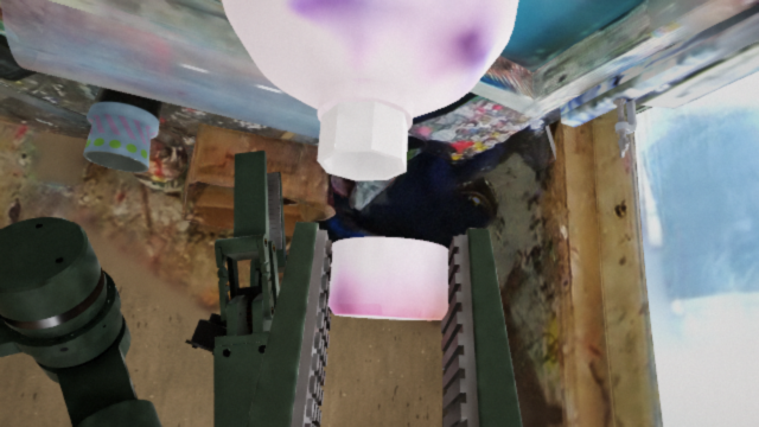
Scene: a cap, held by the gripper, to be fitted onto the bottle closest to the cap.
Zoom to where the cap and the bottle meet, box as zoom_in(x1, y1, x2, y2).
zoom_in(250, 110, 500, 360)
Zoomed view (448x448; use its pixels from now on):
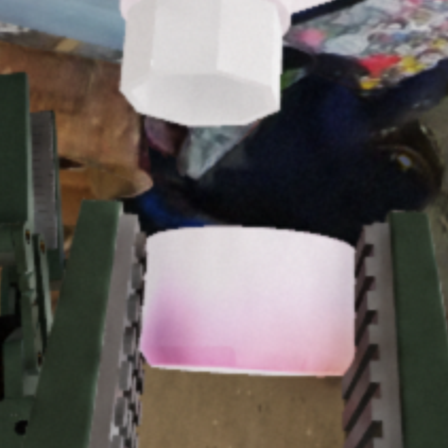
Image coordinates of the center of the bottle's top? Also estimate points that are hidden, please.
(200,100)
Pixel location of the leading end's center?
(250,248)
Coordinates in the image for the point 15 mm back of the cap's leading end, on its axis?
(245,363)
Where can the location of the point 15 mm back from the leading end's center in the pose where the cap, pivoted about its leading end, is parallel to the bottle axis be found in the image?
(245,363)
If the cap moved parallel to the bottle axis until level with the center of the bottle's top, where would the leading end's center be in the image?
(257,101)
